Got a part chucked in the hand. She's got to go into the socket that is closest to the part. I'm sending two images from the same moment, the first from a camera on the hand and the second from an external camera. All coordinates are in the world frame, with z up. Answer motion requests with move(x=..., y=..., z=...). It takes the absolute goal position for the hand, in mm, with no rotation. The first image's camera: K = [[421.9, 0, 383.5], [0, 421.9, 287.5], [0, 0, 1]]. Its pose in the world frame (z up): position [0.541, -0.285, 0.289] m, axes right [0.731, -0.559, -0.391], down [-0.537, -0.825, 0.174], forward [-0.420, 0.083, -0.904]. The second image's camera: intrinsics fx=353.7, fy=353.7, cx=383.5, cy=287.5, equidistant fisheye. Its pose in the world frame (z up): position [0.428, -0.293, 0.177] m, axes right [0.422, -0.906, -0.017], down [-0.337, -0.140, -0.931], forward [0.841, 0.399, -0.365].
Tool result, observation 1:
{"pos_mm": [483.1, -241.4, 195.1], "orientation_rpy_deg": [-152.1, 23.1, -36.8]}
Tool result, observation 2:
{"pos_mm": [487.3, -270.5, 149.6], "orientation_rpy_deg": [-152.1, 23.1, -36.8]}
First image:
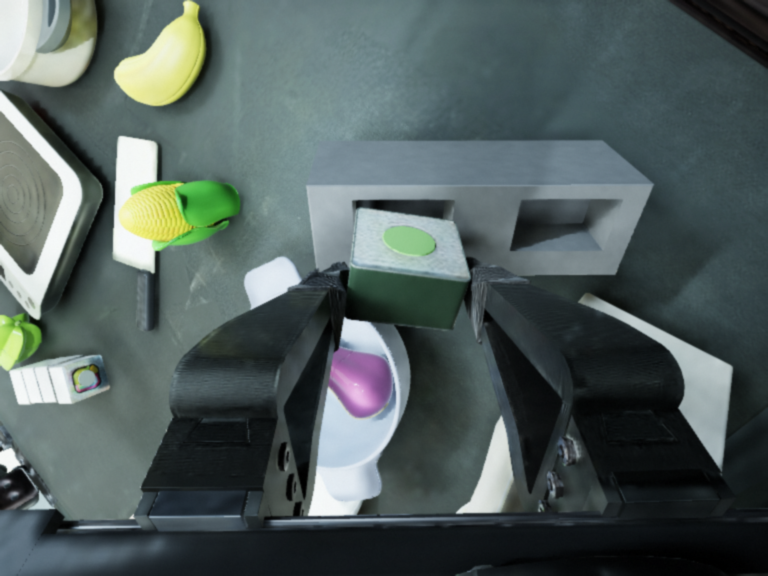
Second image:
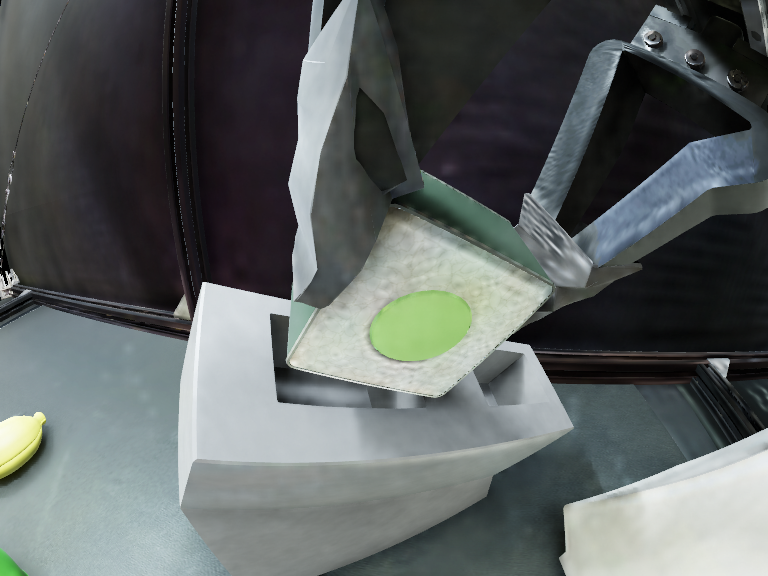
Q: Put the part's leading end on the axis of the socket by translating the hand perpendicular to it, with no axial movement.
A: move(x=488.1, y=-270.7, z=149.5)

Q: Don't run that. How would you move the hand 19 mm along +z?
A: move(x=487.3, y=-270.5, z=168.6)
